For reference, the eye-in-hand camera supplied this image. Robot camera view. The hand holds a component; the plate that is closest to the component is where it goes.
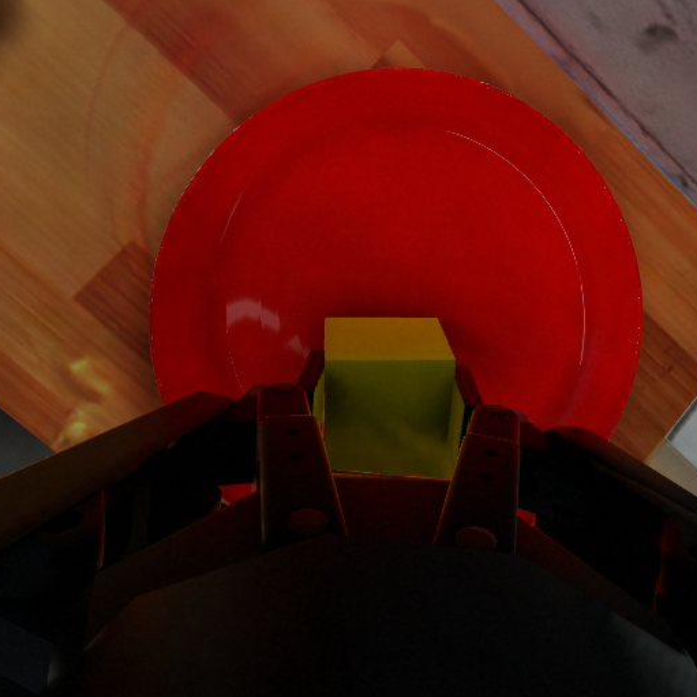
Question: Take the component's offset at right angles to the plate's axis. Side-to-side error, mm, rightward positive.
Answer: -12.2 mm
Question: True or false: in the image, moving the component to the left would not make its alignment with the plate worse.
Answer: False
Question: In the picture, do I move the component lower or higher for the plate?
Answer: Move it higher in the picture.
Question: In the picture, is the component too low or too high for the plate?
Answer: It's too low in the picture.
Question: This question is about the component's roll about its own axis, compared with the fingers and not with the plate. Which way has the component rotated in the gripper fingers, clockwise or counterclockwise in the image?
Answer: Counterclockwise
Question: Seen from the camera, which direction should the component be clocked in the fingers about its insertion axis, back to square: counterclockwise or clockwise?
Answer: clockwise
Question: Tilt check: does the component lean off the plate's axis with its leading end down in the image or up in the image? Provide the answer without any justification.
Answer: Up
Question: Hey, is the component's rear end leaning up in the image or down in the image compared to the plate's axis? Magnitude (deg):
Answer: Down, 2.7°
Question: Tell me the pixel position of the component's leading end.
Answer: [380, 372]
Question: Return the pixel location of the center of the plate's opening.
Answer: [413, 313]
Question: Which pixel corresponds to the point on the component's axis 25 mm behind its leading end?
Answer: [390, 392]
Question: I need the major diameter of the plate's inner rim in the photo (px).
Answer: 490 px
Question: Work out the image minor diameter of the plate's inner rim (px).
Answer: 479 px
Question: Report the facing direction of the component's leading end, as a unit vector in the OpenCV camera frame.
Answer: [-0.15, -0.03, 0.99]
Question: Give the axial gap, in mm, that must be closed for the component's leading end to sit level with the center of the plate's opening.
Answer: Can't tell exactly when looking along the axis: about 0 to 9 mm. A look from the side would help.
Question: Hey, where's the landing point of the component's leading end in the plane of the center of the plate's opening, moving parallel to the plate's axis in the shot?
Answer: [379, 371]
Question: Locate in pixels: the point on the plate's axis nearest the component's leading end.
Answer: [414, 314]
